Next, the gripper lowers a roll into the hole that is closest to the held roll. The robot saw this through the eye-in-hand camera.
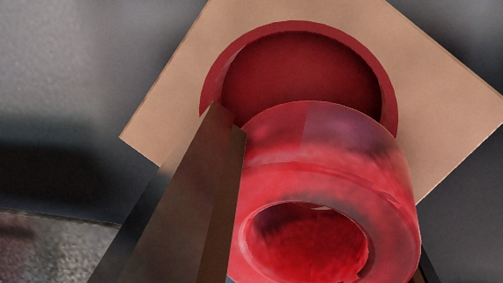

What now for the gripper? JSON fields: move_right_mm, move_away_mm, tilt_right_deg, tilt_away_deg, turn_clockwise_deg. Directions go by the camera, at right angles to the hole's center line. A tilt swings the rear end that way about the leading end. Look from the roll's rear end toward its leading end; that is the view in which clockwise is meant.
{"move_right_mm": -5.1, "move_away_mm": -6.0, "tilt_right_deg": 1, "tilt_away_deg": -15, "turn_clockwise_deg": 0}
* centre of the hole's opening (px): [295, 121]
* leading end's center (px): [315, 174]
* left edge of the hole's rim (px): [208, 107]
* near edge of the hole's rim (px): [309, 31]
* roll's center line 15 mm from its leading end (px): [305, 247]
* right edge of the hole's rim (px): [386, 136]
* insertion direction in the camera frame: [0.12, -0.29, 0.95]
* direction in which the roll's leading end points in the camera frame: [0.16, -0.51, 0.84]
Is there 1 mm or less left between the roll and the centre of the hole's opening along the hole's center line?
no
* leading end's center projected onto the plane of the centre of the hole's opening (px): [317, 154]
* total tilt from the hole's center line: 14.7°
